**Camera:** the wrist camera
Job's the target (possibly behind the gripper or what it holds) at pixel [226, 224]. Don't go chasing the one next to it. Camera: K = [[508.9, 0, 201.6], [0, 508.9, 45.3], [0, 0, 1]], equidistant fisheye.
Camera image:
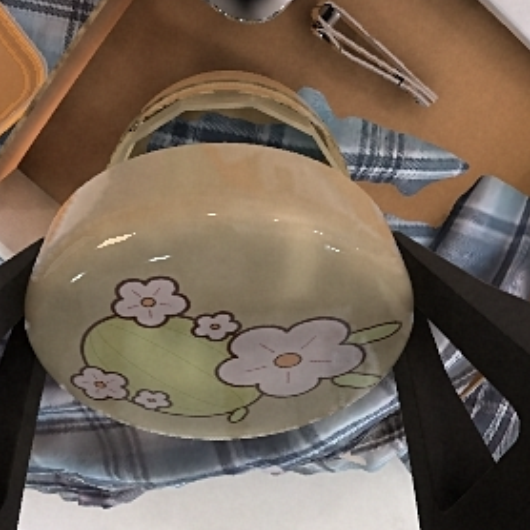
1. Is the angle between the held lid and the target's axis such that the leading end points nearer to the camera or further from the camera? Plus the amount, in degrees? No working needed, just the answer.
Nearer, 15°
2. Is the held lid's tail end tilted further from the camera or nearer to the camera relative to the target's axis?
Further
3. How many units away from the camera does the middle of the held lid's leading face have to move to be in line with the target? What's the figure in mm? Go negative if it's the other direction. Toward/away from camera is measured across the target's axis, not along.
-1
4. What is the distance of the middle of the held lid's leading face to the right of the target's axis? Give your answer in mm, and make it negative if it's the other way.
-1
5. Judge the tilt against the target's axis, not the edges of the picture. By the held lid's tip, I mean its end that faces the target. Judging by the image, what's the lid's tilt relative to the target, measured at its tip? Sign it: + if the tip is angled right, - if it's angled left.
-2°
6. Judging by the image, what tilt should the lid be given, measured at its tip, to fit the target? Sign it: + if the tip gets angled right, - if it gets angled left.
2°
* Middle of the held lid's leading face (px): (219, 292)
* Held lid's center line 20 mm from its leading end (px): (219, 369)
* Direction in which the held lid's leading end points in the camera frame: [0.02, -0.35, 0.94]
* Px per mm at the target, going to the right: 3.8
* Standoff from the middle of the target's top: 32 mm
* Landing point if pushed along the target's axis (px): (221, 227)
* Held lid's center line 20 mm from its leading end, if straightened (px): (216, 351)
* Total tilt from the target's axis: 15°
